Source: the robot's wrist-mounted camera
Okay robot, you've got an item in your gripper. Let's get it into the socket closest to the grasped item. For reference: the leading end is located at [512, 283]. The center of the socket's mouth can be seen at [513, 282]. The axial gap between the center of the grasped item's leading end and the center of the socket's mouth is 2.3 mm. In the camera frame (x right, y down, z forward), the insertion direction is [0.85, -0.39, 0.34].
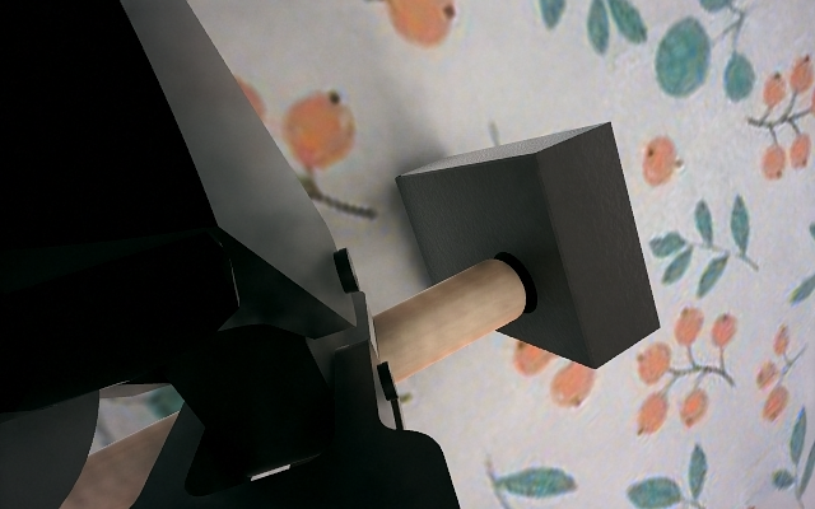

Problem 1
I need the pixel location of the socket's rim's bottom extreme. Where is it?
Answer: [530, 313]

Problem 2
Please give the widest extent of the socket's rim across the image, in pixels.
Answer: 68

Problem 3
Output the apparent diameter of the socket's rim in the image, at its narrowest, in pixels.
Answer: 34

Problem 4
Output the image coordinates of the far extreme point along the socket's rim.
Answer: [499, 290]

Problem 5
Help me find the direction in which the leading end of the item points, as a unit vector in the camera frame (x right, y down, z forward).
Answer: [0.85, -0.37, 0.38]

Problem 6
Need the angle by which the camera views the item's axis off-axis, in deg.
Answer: 58

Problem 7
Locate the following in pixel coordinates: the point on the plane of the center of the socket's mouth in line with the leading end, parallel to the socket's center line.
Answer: [519, 279]

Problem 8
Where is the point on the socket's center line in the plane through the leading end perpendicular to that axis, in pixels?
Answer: [506, 286]

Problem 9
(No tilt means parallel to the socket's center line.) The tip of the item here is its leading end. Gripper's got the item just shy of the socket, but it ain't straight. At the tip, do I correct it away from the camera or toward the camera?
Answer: Toward

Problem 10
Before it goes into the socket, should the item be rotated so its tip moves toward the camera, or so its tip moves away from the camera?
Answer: It should be rotated so its tip moves toward the camera.

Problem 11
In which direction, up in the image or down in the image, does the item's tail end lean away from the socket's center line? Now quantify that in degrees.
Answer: 0°

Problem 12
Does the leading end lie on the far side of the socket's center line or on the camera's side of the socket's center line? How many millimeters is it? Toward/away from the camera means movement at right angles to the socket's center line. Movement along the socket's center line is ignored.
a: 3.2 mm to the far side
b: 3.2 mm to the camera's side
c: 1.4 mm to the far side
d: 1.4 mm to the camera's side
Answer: b

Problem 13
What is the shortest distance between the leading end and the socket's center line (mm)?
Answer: 3.2
